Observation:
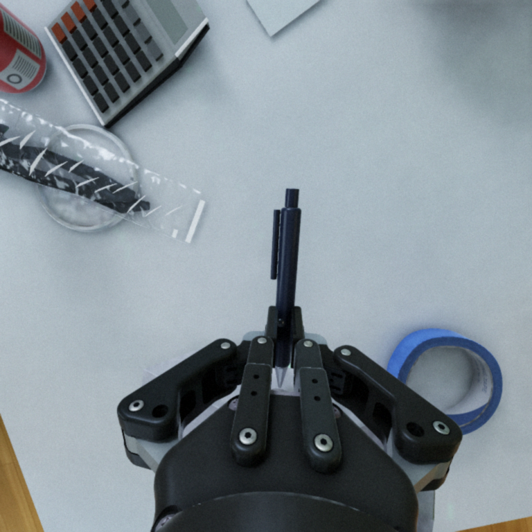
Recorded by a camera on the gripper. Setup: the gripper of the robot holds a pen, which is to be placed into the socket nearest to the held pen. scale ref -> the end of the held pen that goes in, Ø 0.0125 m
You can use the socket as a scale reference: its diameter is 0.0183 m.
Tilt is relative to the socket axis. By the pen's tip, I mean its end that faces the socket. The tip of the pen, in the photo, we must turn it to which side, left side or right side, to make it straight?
left
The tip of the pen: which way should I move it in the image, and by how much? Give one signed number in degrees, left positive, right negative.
2.3°
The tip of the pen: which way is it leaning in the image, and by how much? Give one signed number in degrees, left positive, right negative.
-2.3°
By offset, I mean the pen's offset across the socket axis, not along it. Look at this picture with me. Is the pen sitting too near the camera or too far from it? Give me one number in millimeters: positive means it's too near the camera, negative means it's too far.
-2.8 mm
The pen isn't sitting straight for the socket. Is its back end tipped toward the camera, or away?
Toward
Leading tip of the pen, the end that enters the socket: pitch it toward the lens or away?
Toward the lens
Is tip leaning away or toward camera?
away
